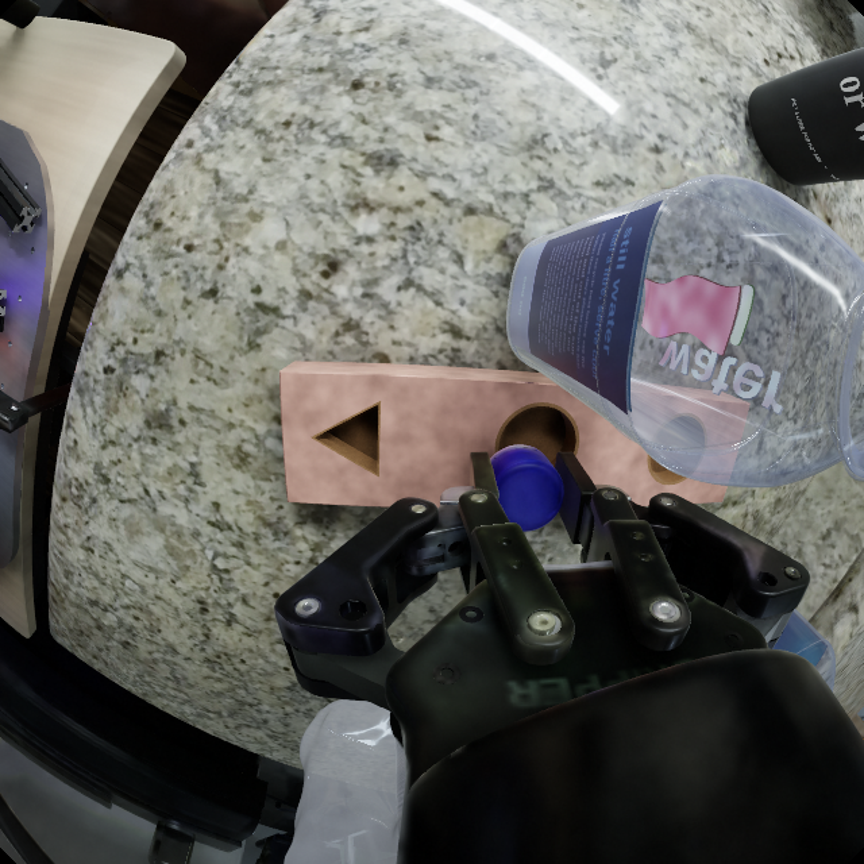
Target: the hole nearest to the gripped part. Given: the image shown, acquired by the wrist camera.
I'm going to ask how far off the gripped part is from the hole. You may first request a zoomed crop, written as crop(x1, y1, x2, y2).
crop(430, 330, 670, 570)
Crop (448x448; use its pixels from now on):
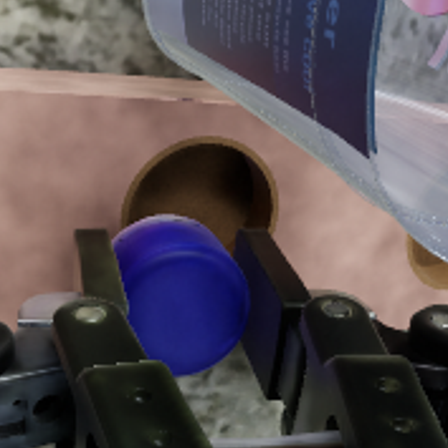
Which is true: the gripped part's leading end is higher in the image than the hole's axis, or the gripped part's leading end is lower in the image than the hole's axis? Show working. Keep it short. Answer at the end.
Leading end at (163, 279), hole at (202, 217)
Gap along the axis ≈ 9.5 mm
Pushed straight in, it lands at (152, 262)
Its miss has a component of 43.7 px toward the bottom of the picture
Scale that way ≈ 3.9 px/mm
Offset = 43.7 / 3.9 = 11.2 mm
So: lower
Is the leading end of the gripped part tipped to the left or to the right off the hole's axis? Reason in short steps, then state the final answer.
Leading end at (163, 279)
20 mm back along its center line: (181, 314)
If it were straight, that would be at (187, 321)
The difference has a component of 6.7 px to the left
At about 4.69 px/mm, that's 6.7 / 4.69 = 1.4 mm
Its rear end leans asin(1.4 / 20) = 4° that way, so its leading end points to the right
So: right
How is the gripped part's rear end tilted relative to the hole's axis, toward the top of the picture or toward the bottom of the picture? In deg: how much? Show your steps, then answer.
Leading end at (163, 279)
20 mm back along its center line: (181, 314)
If it were straight, that would be at (187, 321)
The difference has a component of 7.4 px toward the top of the picture
At about 4.32 px/mm, that's 7.4 / 4.32 = 1.7 mm
Its rear end leans asin(1.7 / 20) = 5° that way, so its leading end points toward the bottom of the picture
So: up, 5 degrees
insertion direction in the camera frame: [-0.07, -0.33, 0.94]
